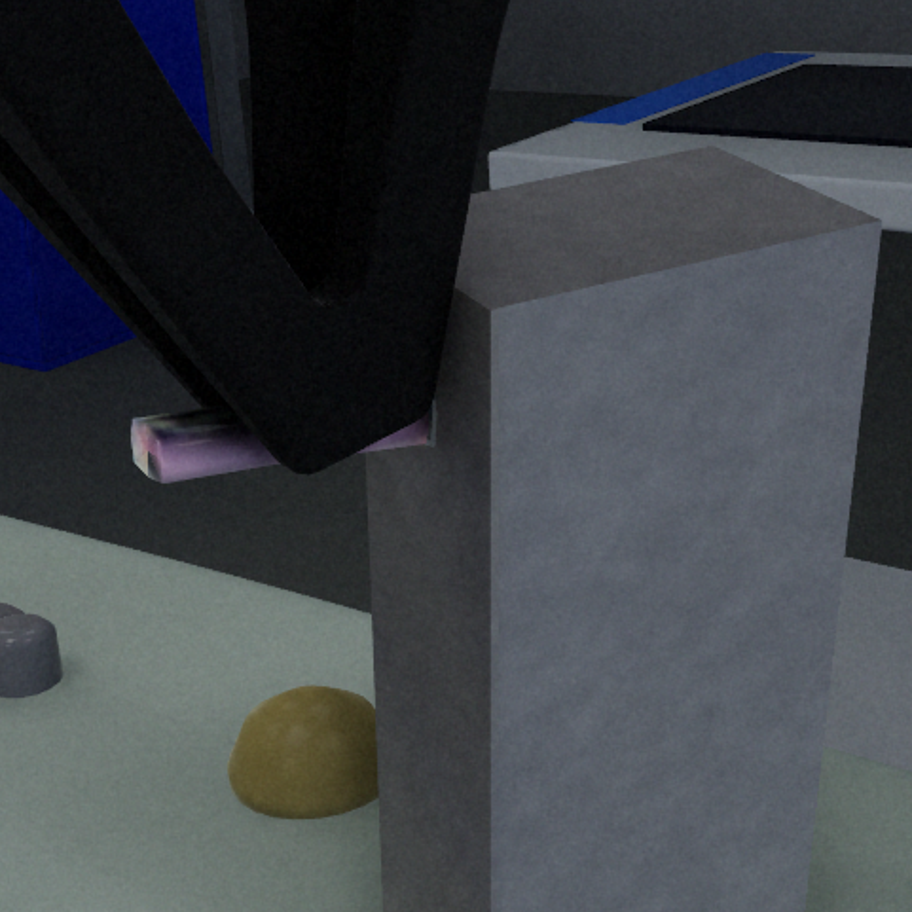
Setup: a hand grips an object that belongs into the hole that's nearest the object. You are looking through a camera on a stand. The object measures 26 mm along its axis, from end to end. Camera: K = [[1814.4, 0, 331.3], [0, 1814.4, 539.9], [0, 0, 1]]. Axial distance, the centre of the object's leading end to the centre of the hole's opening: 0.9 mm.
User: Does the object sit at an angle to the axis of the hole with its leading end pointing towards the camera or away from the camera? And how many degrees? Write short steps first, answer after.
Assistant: If it were straight, the object would be seen about 66° from end-on
It's seen about 63° from end-on
Its back end leans 66 - 63 = 3° towards the camera, so its leading end points away from the camera
Answer: away, 3 deg
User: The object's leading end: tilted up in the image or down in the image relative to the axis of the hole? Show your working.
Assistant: Leading end at (413, 412)
20 mm back along its center line: (210, 441)
If it were straight, that would be at (211, 462)
The difference has a component of 20.0 px up in the image
At about 11.43 px/mm, that's 20.0 / 11.43 = 1.7 mm
Its back end leans asin(1.7 / 20) = 5° that way, so its leading end points down in the image
Answer: down
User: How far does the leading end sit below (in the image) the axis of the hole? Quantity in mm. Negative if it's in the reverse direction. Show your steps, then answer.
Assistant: Leading end at (413, 412), hole at (405, 396)
Gap along the axis ≈ 0.9 mm
Pushed straight in, it lands at (422, 410)
Its miss has a component of 17.2 px down in the image
Scale that way ≈ 10.81 px/mm
Offset = 17.2 / 10.81 = 1.6 mm
Answer: 1.6
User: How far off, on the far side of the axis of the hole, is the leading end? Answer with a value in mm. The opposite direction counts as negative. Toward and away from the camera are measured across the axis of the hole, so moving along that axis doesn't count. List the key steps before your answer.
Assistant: Leading end at (413, 412), hole at (405, 396)
Gap along the axis ≈ 0.9 mm
Pushed straight in, it lands at (422, 410)
Its miss has a component of 12.5 px towards the camera
Scale that way ≈ 4.4 px/mm
Offset = 12.5 / 4.4 = 2.8 mm
Answer: -2.8
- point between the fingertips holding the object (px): (330, 429)
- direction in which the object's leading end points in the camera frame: [0.90, -0.16, 0.40]
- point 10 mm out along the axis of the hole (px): (308, 420)
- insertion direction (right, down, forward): [0.90, -0.24, 0.35]
